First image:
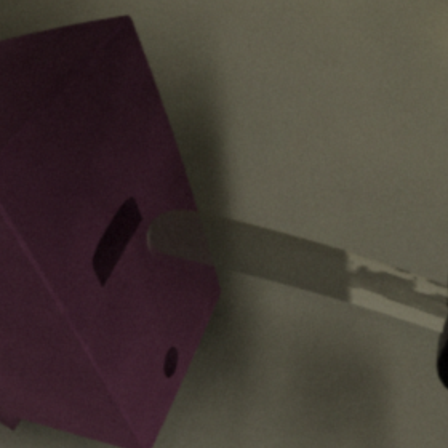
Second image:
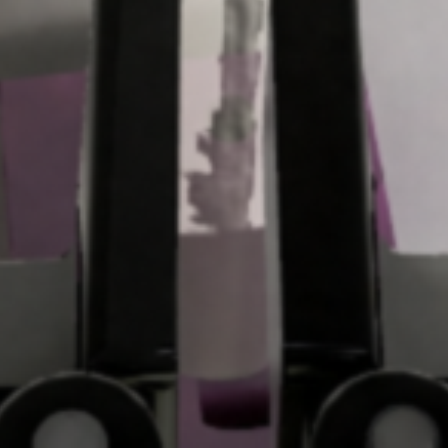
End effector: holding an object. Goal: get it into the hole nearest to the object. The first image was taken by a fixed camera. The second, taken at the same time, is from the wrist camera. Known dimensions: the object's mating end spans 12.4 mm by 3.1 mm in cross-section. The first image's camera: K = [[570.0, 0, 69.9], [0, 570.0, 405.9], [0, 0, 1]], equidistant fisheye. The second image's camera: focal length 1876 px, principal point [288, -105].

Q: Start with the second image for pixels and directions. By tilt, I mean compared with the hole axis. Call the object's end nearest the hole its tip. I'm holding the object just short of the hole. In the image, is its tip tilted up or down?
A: Down
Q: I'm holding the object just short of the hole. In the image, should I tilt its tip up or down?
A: Up
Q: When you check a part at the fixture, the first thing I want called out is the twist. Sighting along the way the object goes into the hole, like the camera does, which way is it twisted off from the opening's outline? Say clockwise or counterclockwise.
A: clockwise
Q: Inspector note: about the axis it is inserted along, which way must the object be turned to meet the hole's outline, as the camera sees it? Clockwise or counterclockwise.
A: counterclockwise
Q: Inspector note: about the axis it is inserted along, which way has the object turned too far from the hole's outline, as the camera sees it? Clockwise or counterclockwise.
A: clockwise
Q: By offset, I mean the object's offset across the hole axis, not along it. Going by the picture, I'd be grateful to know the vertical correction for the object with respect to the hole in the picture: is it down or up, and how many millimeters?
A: Down, 2 mm
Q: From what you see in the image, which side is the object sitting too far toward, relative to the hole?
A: The left
